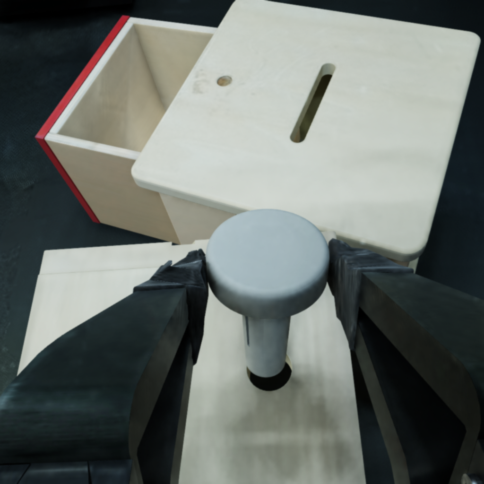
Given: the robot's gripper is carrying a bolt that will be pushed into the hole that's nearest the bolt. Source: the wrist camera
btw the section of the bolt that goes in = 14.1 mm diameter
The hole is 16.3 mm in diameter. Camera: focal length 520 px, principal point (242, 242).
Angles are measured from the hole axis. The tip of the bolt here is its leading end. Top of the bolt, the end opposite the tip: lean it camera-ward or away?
Camera-ward
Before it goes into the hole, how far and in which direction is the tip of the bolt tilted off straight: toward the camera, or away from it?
13° toward the camera
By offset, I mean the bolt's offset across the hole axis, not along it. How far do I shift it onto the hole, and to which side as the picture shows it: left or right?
0.6 mm to the right
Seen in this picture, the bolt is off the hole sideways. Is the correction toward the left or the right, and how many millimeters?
Toward the right, 0.6 mm
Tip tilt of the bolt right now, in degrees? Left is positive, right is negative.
+8°
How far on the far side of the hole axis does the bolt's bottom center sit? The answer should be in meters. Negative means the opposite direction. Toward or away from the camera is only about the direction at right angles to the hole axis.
-0.0002
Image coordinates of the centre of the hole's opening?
(269, 368)
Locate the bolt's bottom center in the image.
(265, 360)
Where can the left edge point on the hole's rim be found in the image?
(247, 373)
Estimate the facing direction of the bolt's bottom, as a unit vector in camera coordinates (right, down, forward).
[0.02, 0.71, 0.71]
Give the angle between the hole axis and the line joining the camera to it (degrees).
17
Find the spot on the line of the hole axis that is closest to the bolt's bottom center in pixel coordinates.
(267, 359)
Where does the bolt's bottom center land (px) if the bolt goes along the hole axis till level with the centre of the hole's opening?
(267, 369)
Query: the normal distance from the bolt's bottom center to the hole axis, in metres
0.0007
